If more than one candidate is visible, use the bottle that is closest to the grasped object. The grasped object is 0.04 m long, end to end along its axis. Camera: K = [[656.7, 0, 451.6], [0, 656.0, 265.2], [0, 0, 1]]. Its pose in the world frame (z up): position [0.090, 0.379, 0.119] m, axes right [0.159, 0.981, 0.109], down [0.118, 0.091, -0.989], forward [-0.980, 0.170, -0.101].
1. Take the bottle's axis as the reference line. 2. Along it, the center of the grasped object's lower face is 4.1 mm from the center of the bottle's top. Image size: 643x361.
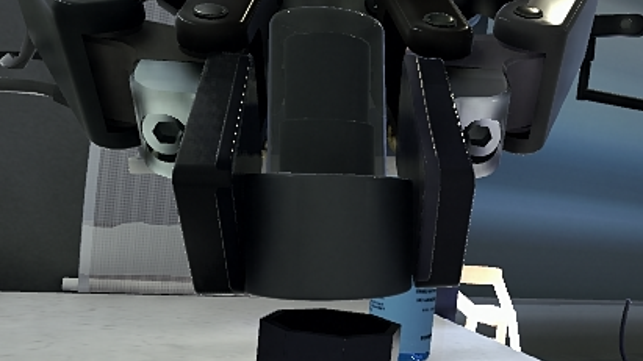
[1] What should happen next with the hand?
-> Swing the grasped object's back end 5° right, pivoting on its leading end. Move the grasped object 1 mm right and 5 mm to the near side. Then push it straight on.
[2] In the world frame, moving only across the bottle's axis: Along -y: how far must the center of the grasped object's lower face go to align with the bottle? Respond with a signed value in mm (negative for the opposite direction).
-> -1
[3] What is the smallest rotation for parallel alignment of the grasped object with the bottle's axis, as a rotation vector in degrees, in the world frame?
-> [-5, 1, 0]
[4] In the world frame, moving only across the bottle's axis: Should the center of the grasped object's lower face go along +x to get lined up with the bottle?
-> Yes
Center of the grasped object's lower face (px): [327, 289]
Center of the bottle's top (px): [332, 321]
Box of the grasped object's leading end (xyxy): [239, 279, 411, 301]
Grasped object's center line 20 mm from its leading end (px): [328, 158]
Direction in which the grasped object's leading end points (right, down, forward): [-0.02, 1.00, 0.10]
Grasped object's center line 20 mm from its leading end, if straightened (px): [339, 158]
